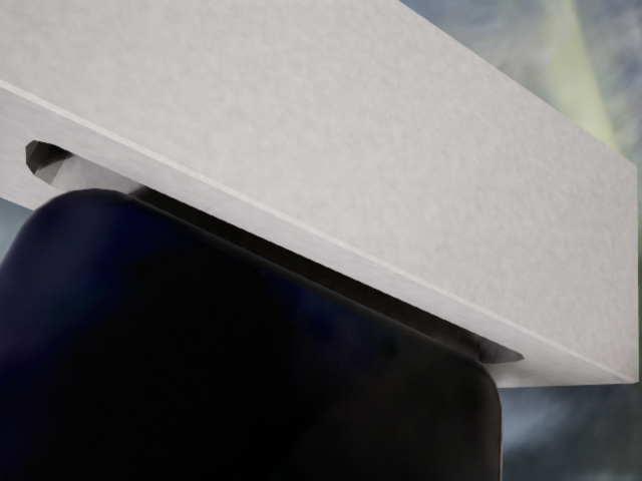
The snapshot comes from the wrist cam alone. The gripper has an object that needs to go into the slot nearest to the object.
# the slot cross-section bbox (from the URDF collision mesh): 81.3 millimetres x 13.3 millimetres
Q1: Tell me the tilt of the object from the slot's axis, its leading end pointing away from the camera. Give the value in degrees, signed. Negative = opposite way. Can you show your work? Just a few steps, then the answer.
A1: If it were straight, the object would be seen about 71° from end-on
It's seen about 67° from end-on
Its rear end leans 71 - 67 = 4° towards the camera, so its leading end points away from the camera
So: +4
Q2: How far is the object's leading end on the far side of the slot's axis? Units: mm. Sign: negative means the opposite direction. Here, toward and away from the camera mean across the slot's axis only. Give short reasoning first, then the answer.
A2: Leading end at (318, 291), slot at (307, 277)
Gap along the axis ≈ 1.4 mm
Pushed straight in, it lands at (320, 282)
Its miss has a component of 1.5 px away from the camera
Scale that way ≈ 2.25 px/mm
Offset = 1.5 / 2.25 = 0.7 mm
So: +0.7
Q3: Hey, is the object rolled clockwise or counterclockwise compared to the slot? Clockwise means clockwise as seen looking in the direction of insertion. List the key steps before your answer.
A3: Across its leading end, its midline runs from (88, 184) to (473, 363)
Matched to the slot, that would run from (83, 195) to (489, 361)
So it's rolled about 6° clockwise
So: Clockwise
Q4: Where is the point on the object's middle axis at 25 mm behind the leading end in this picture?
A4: (279, 468)
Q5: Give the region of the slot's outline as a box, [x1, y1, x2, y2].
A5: [24, 131, 535, 365]
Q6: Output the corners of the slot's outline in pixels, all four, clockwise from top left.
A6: (24, 131), (535, 360), (477, 365), (26, 175)
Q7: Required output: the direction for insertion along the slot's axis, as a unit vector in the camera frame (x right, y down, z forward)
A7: [0.24, -0.88, 0.41]
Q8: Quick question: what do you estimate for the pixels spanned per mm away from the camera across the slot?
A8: 2.3
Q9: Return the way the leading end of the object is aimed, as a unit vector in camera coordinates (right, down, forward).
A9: [0.19, -0.86, 0.47]
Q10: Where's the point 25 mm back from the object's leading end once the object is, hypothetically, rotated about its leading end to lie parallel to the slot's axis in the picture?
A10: (271, 466)
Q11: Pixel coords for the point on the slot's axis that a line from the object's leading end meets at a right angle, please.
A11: (305, 286)
